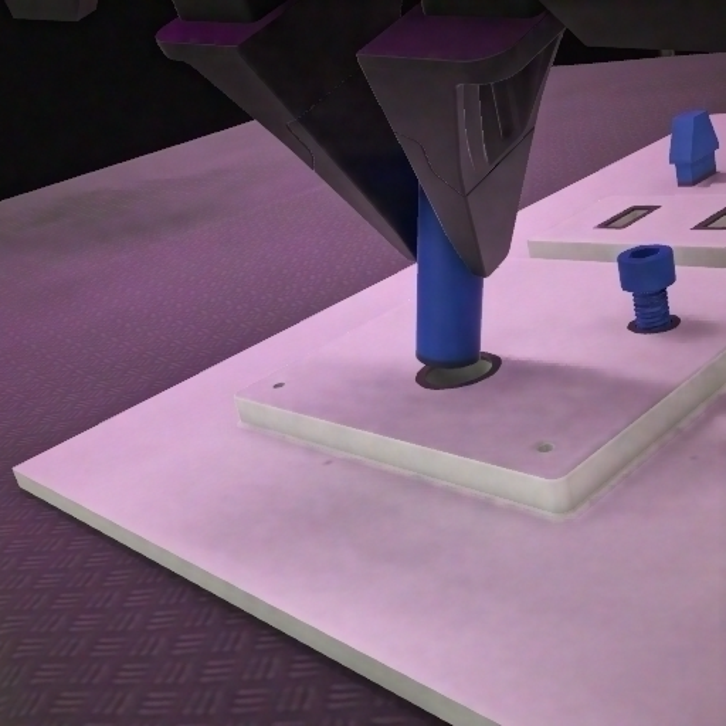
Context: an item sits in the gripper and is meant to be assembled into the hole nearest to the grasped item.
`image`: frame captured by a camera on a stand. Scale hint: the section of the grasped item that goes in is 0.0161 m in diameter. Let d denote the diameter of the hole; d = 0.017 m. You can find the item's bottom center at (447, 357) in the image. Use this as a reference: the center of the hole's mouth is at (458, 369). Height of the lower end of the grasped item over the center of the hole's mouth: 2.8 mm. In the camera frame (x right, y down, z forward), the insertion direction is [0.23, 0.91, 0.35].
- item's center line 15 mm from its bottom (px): (449, 300)
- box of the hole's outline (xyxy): [424, 355, 492, 385]
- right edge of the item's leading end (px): (480, 357)
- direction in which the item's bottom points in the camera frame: [0.01, 0.93, 0.37]

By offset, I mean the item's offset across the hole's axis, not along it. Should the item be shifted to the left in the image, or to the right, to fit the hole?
It should be shifted to the right.

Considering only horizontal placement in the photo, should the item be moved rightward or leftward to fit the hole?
It should be moved rightward.

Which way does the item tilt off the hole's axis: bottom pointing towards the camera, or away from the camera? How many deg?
1° away

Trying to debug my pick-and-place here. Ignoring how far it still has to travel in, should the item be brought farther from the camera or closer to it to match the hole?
Closer

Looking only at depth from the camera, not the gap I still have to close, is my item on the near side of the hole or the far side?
It's on the far side.

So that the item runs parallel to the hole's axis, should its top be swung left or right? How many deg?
13° left

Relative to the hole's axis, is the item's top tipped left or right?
right
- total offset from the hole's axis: 0.3 cm
